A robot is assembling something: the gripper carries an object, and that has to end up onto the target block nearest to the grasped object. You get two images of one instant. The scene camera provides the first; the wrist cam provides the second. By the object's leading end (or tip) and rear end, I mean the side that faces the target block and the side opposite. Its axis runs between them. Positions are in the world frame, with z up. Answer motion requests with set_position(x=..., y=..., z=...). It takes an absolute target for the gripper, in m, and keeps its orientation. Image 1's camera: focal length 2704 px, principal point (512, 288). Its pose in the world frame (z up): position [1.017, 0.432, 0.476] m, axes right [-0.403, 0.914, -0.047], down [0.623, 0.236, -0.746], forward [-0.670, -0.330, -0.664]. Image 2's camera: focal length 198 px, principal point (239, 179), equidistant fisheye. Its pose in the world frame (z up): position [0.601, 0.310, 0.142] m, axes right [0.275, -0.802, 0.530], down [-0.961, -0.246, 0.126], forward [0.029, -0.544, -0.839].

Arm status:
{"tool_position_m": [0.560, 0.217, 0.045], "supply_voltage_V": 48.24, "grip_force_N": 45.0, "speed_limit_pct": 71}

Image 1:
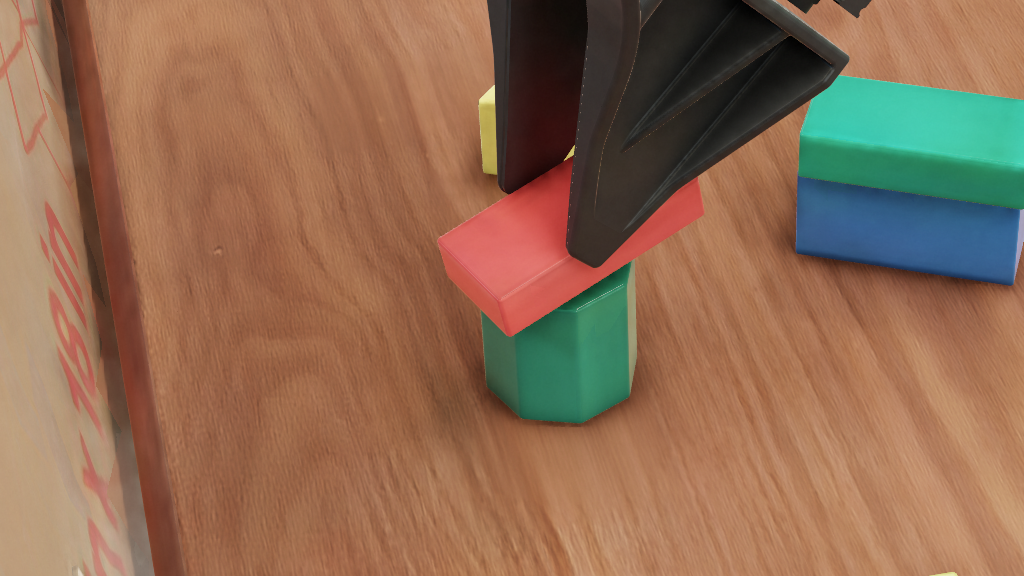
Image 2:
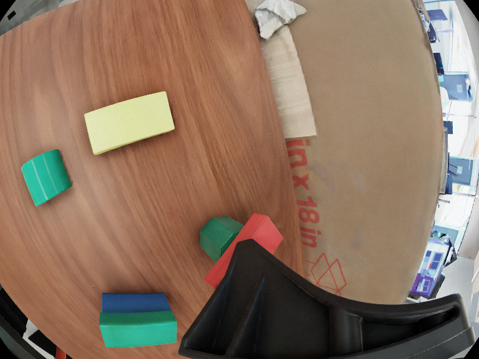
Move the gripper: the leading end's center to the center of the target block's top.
set_position(x=0.559, y=0.211, z=0.038)
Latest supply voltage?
48.24 V
